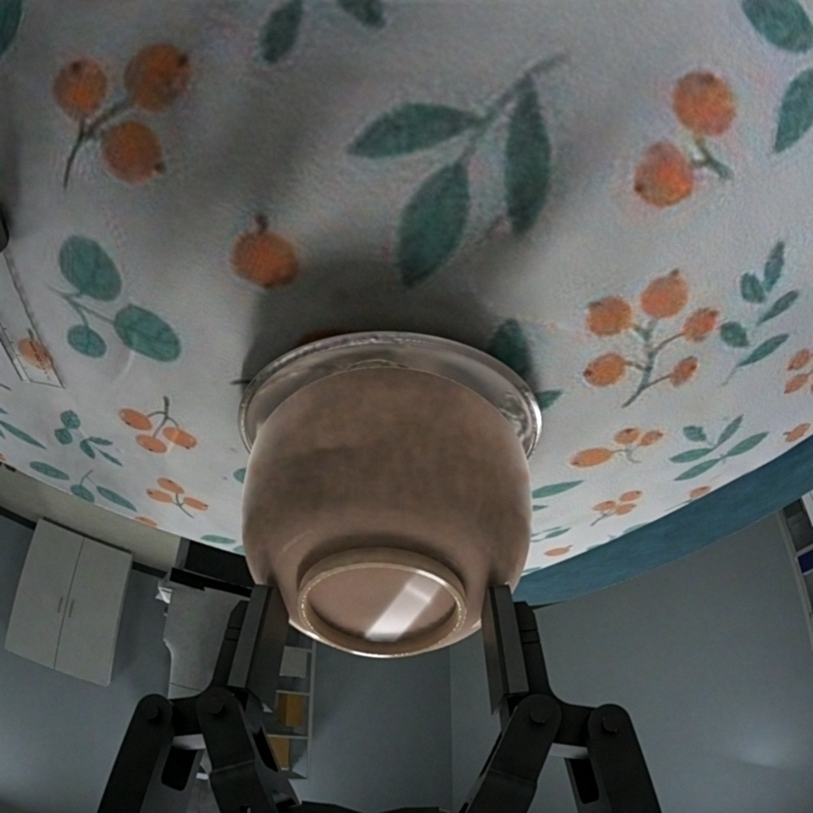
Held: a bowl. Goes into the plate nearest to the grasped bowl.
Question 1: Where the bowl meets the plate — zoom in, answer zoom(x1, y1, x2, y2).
zoom(110, 170, 600, 660)
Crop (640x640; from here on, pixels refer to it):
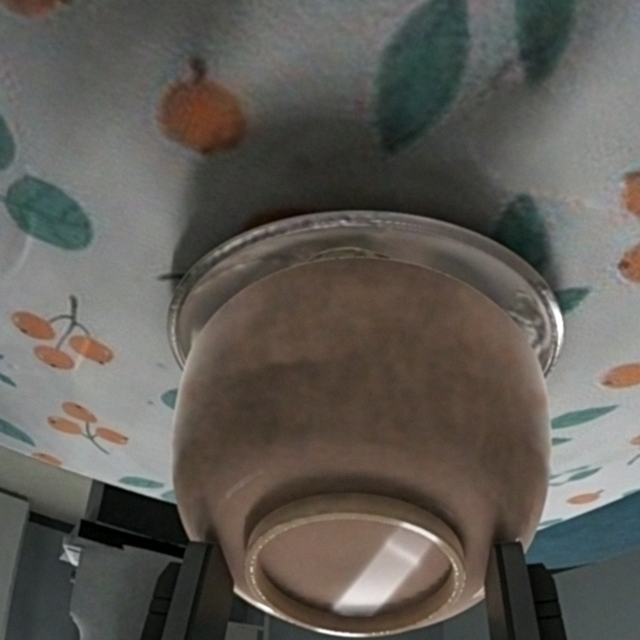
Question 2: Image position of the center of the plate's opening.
[364, 366]
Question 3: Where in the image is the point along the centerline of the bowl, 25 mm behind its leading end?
[359, 486]
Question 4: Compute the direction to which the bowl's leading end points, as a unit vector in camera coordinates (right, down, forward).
[0.00, -0.44, 0.90]
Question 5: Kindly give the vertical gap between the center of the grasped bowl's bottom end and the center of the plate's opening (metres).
0.029
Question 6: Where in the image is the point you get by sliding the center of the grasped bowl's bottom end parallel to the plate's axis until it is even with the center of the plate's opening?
[364, 356]
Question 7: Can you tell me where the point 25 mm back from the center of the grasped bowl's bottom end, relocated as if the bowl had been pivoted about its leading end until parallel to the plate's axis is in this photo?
[360, 506]
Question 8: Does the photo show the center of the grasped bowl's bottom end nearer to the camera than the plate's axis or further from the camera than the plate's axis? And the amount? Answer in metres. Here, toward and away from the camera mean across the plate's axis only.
0.006 m nearer
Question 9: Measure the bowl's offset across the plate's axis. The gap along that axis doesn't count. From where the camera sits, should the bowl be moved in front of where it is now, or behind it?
behind
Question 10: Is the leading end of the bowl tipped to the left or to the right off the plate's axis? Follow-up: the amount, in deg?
1 deg right
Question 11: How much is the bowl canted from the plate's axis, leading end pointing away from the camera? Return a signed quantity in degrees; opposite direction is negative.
+25
